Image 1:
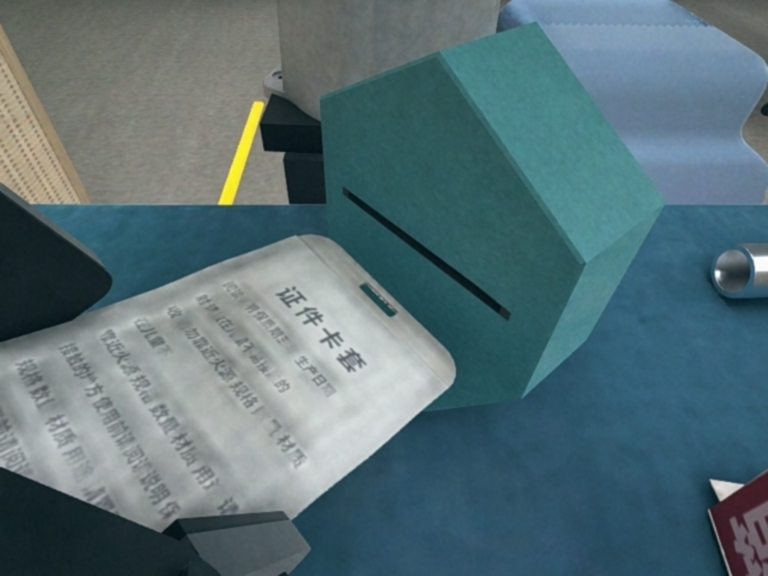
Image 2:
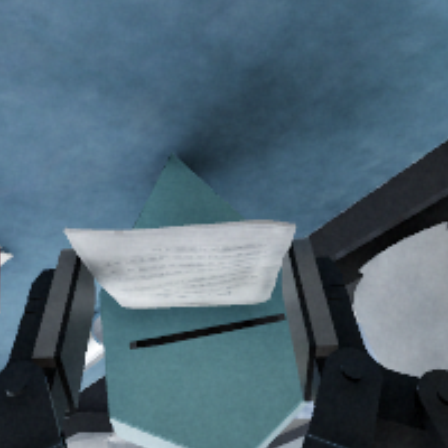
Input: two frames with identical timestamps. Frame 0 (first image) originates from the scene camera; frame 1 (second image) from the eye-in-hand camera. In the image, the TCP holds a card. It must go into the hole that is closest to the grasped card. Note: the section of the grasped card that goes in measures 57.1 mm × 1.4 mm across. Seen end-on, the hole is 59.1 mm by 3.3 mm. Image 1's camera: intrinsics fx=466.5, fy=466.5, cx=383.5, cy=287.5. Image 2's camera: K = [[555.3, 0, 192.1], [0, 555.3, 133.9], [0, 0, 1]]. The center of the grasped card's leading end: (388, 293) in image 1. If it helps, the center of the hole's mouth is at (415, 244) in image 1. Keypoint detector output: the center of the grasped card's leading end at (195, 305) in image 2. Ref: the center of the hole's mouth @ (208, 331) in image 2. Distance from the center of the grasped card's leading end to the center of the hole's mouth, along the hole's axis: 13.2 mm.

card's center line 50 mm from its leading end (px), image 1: (214, 388)
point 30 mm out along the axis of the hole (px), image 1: (324, 296)
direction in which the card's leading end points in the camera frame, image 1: [0.68, -0.36, 0.64]
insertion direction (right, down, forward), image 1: [0.76, -0.45, 0.47]
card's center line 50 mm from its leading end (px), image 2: (188, 274)
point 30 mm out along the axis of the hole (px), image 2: (211, 301)
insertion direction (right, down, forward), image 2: [-0.01, 0.64, 0.77]
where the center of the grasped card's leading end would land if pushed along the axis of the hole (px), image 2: (194, 317)
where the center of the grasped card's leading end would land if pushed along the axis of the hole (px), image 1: (424, 271)
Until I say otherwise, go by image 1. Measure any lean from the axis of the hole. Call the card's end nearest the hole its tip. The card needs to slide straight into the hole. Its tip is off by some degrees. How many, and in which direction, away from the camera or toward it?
12 degrees, away from the camera.
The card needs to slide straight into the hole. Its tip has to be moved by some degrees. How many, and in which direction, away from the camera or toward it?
12 degrees, toward the camera.
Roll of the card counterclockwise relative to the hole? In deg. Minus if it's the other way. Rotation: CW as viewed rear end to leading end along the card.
-9
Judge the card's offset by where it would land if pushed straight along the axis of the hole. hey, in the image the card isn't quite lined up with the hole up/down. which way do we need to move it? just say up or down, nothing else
up
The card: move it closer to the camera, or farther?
Closer
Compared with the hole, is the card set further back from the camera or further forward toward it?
Further back
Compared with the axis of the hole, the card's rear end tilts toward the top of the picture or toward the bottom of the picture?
up
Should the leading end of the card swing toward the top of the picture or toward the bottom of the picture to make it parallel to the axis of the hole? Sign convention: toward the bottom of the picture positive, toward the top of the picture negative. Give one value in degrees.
-2
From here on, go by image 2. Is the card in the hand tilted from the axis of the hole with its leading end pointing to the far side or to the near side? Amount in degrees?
far side, 12°
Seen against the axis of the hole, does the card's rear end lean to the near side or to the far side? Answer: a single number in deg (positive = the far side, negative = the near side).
-12
